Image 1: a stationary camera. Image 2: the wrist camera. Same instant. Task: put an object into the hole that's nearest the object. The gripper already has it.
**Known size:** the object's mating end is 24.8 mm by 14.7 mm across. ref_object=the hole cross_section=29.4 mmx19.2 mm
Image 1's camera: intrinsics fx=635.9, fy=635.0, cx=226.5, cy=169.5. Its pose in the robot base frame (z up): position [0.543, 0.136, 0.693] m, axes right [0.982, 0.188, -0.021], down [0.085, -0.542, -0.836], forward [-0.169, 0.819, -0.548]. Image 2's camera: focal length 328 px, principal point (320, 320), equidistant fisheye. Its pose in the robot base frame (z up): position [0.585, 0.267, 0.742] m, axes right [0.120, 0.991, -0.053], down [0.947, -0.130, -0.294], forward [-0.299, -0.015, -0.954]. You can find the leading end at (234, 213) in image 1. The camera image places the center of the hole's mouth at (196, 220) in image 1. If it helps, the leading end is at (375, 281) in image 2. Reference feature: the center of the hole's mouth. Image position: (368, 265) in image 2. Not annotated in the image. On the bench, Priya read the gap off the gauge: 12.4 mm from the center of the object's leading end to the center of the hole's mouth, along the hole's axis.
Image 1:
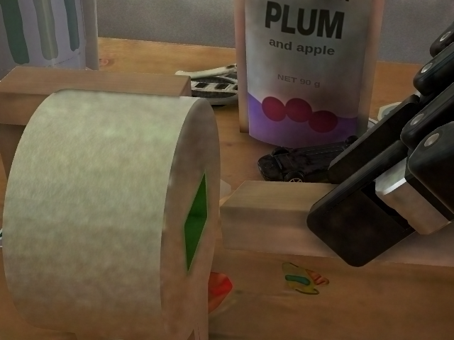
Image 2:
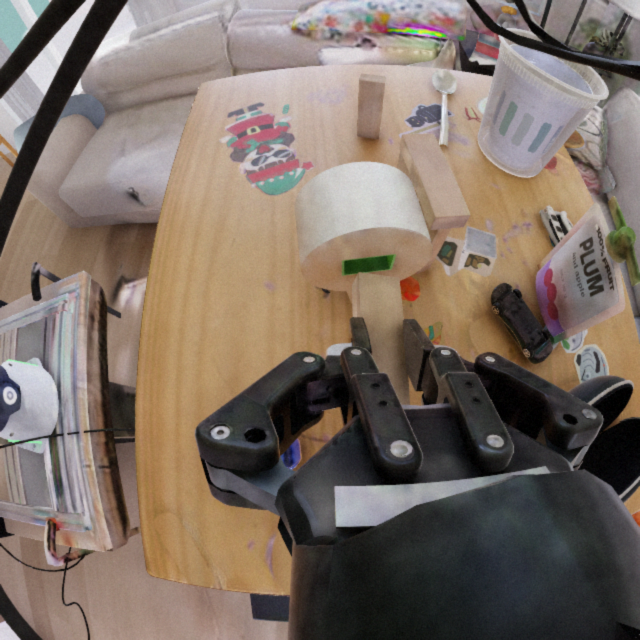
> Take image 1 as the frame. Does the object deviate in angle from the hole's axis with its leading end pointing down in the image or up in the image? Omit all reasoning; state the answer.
Down
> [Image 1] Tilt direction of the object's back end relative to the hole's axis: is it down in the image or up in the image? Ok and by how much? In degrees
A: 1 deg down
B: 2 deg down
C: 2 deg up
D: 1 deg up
C
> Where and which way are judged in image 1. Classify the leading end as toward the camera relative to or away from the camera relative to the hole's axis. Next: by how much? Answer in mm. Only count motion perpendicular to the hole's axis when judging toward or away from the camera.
0.7 mm toward
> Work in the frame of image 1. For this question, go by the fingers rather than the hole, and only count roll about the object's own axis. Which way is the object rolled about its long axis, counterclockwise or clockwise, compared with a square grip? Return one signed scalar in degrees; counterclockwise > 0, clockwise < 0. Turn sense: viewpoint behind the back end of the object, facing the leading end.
-10
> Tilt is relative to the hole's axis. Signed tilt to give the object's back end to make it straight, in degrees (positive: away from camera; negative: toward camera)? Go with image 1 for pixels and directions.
+11°
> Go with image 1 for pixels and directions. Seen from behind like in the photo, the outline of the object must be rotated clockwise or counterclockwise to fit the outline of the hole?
counterclockwise
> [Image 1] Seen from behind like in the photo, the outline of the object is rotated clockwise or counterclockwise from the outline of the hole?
clockwise
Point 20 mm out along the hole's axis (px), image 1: (256, 226)
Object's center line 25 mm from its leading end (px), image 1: (309, 217)
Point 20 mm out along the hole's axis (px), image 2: (374, 295)
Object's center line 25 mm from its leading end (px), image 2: (377, 319)
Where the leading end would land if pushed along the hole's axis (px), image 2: (371, 262)
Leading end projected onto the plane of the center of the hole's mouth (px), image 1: (197, 209)
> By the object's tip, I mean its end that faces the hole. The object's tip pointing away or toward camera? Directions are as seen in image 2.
away
